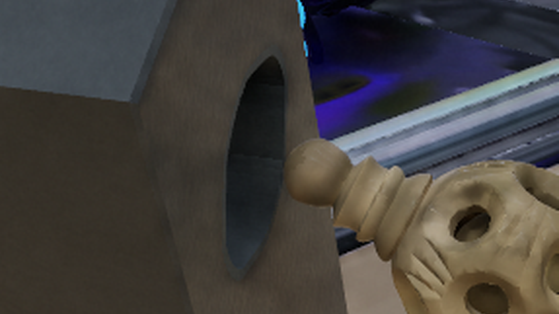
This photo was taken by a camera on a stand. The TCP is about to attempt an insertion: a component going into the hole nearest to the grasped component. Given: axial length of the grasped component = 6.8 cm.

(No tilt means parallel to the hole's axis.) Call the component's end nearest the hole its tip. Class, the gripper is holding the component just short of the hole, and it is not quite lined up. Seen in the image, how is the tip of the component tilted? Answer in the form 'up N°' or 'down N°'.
up 19.1°

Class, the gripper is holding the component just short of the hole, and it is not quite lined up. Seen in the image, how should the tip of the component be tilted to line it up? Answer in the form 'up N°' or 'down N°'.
down 19.1°

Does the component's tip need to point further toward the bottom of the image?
Yes

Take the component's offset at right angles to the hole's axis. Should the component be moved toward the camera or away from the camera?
toward the camera

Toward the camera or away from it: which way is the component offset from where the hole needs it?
Away

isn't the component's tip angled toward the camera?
yes

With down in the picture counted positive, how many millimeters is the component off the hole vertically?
-1 mm

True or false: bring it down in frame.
True

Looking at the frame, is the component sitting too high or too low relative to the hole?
Too high
